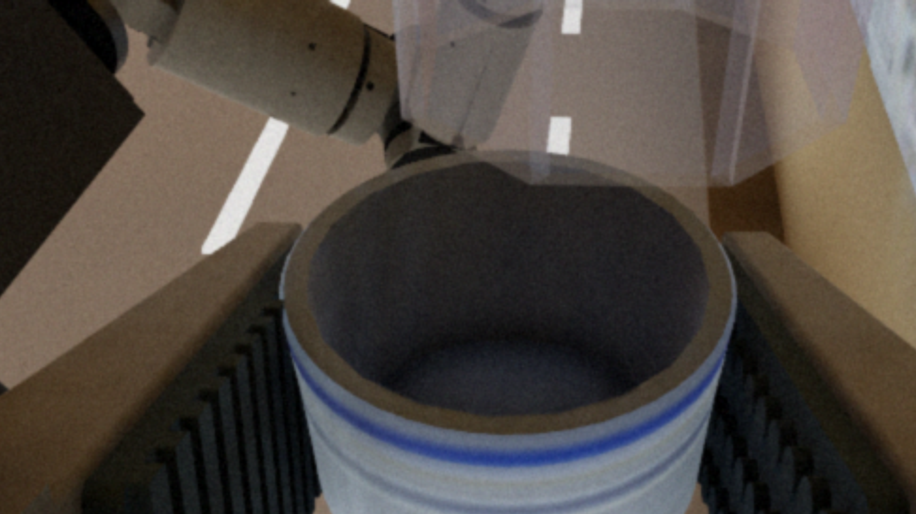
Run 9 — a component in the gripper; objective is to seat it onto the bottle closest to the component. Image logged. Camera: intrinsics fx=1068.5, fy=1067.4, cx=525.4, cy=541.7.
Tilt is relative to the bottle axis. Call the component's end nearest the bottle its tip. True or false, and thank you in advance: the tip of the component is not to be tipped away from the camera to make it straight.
False
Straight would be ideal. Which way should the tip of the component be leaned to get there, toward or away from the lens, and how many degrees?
Away from the lens, 5°
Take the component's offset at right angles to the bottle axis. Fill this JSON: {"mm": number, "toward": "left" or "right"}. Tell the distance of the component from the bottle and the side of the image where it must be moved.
{"mm": 7.3, "toward": "right"}
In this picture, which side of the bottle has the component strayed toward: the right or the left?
It has strayed toward the left.
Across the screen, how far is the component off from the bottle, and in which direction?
7.3 mm to the left
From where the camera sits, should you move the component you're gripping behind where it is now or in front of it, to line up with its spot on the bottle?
In front
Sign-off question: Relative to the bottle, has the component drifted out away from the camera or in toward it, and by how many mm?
Out away from the camera, 1.5 mm
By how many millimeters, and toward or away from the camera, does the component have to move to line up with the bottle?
1.5 mm toward the camera.
